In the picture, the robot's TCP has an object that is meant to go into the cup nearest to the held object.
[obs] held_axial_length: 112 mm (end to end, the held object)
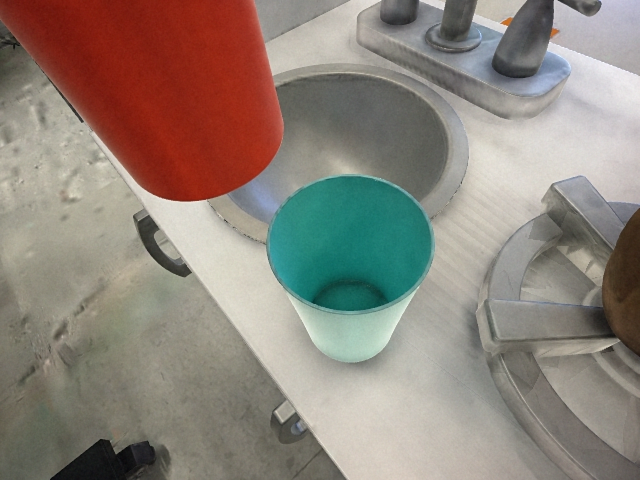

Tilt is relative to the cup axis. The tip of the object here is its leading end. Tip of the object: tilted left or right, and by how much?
Right by 2.4°
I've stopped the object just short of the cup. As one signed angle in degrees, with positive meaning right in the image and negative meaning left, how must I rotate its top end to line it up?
2.4°
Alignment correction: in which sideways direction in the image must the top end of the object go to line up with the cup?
Right
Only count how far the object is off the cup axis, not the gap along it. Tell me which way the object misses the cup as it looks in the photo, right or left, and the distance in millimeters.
Left, 29.2 millimeters
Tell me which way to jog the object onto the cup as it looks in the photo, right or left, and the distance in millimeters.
Right, 29.2 millimeters
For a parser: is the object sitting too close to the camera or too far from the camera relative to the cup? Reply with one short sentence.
It is too far from the camera.
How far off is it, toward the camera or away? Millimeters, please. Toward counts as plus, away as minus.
-9.2 mm
